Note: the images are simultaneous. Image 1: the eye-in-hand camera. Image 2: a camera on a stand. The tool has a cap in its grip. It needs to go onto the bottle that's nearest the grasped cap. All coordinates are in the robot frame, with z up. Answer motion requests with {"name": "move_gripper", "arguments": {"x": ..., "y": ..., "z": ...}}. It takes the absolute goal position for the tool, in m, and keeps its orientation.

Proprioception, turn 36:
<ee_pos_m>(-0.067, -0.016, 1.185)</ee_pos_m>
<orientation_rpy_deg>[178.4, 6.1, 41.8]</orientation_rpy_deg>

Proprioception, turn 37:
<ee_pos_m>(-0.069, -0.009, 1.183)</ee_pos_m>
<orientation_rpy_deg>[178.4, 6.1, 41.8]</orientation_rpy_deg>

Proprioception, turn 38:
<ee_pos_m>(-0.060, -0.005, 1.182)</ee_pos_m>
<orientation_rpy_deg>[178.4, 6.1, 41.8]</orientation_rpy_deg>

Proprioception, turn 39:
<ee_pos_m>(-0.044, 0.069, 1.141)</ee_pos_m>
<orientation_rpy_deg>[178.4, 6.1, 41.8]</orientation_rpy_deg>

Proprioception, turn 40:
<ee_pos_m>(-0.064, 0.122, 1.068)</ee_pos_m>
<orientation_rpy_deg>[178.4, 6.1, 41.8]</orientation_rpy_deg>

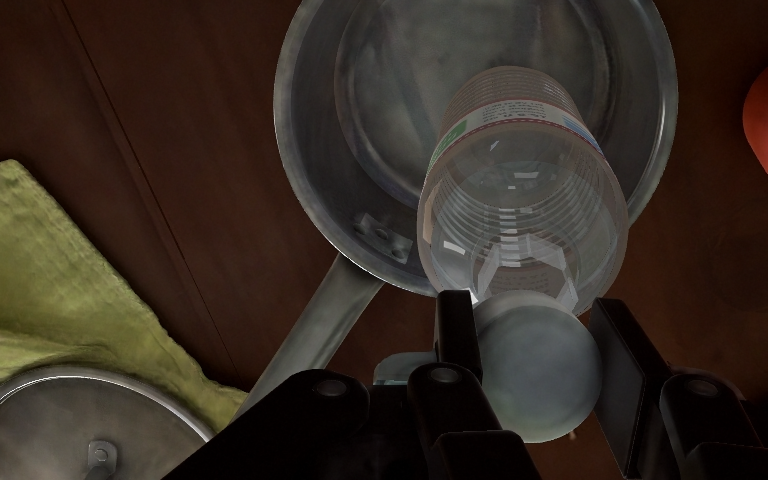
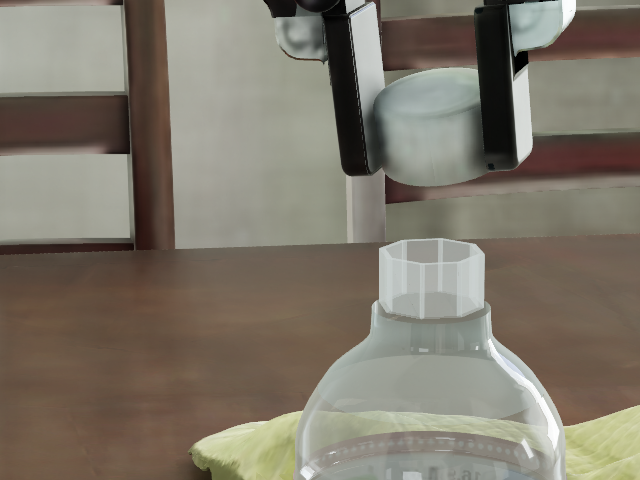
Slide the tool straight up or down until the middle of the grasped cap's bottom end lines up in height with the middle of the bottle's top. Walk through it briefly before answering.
Now at (-0.064, 0.122, 1.068)
Move by (0.000, 0.000, -0.021)
x: -0.064 + 0.000 = -0.064
y: 0.122 + 0.000 = 0.122
z: 1.068 - 0.021 = 1.047
Answer: {"name": "move_gripper", "arguments": {"x": -0.064, "y": 0.122, "z": 1.047}}
